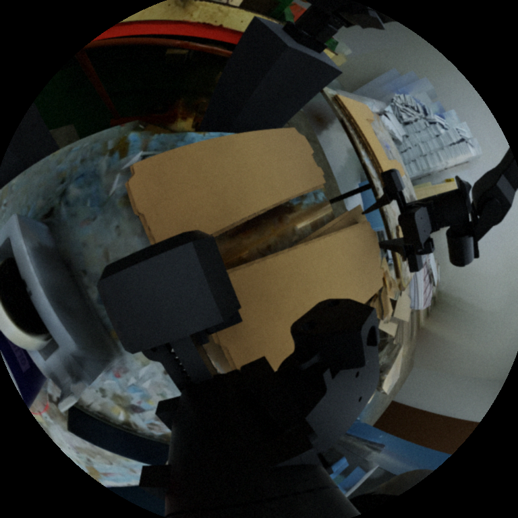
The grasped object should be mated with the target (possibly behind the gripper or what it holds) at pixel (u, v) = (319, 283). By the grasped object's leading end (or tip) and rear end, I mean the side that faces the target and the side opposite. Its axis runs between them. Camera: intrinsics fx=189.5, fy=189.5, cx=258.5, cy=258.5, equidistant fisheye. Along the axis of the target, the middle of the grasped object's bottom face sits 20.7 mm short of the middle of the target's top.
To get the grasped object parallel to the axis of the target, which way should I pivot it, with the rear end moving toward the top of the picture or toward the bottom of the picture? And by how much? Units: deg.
0°
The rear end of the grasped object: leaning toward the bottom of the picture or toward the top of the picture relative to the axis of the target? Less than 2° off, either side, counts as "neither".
neither
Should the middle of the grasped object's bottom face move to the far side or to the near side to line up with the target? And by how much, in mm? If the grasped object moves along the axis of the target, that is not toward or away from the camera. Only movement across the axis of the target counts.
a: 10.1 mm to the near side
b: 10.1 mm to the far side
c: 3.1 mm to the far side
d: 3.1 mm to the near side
b
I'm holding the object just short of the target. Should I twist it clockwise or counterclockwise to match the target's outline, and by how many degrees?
Counterclockwise, 10 degrees.
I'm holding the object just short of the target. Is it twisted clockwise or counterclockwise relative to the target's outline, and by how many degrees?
Clockwise, 10 degrees.
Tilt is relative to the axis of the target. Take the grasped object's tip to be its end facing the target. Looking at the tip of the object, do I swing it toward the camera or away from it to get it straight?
Toward
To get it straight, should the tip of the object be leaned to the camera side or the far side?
Lean it 2° to the camera side.
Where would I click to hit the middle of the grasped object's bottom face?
[325, 284]
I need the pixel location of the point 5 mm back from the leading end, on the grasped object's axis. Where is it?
[328, 284]
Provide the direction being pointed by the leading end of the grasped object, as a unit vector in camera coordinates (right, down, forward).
[-0.43, 0.08, 0.90]
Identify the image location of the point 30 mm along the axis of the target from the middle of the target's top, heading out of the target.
[335, 284]
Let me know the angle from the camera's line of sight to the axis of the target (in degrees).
46°
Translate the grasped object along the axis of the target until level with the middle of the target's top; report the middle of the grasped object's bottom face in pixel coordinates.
[314, 283]
